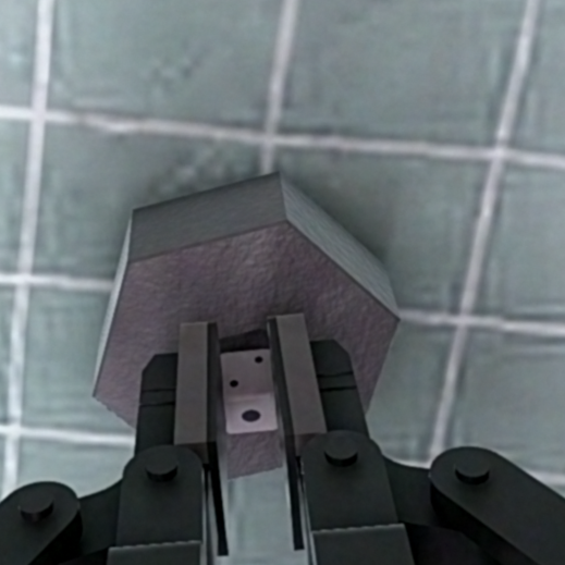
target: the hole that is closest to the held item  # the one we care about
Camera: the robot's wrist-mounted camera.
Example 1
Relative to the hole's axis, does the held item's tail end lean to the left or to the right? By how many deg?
0.5° right
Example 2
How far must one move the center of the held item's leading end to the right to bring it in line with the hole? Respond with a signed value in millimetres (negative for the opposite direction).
-0.3
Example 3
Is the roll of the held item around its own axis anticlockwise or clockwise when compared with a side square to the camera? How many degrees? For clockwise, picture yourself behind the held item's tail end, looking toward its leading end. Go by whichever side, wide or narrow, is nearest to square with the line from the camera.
1.7° anticlockwise
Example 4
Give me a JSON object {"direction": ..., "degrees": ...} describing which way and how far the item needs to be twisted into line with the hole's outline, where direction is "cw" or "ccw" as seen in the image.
{"direction": "ccw", "degrees": 9.6}
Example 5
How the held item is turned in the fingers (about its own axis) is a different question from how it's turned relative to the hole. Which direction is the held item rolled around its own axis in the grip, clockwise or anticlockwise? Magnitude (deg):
1.0° anticlockwise
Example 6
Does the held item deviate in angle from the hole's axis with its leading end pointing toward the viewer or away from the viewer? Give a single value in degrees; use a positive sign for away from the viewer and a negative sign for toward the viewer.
-15.3
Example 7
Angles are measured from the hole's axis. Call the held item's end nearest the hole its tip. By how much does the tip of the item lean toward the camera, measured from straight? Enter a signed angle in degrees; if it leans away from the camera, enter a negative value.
15.3°
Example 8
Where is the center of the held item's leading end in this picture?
(247,367)
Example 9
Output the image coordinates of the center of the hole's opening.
(244,360)
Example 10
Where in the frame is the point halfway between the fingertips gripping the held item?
(247,384)
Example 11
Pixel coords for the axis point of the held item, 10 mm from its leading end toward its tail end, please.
(250,409)
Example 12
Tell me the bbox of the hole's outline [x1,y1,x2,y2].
[206, 326, 283, 392]
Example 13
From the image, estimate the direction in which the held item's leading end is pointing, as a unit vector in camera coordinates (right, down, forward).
[-0.04, -0.56, 0.83]
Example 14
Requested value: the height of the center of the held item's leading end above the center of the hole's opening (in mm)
2.1
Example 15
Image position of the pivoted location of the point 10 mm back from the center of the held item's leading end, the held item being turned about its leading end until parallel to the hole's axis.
(249,398)
